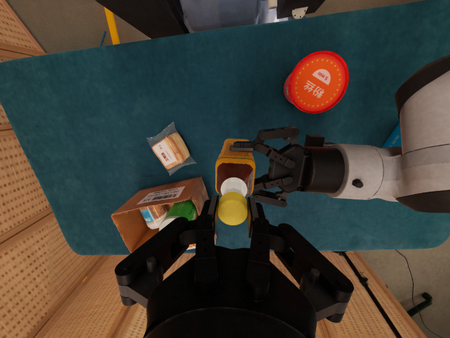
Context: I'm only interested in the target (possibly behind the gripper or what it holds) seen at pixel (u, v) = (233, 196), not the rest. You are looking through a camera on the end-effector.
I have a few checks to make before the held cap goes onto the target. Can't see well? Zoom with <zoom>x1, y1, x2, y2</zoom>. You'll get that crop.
<zoom>180, 150, 280, 250</zoom>
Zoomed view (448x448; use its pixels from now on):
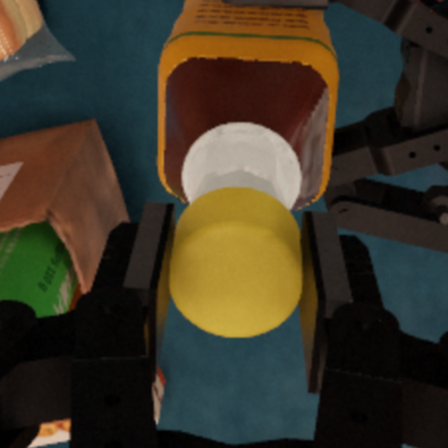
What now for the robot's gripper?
Shift the held cap 0.20 cm towards the camera. Then push it straight on.
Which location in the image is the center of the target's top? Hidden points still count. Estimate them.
(239,208)
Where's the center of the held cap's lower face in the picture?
(237,243)
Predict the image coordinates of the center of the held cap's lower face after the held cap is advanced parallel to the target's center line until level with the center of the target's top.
(239,215)
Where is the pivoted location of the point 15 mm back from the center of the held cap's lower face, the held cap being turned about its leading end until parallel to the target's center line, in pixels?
(235,278)
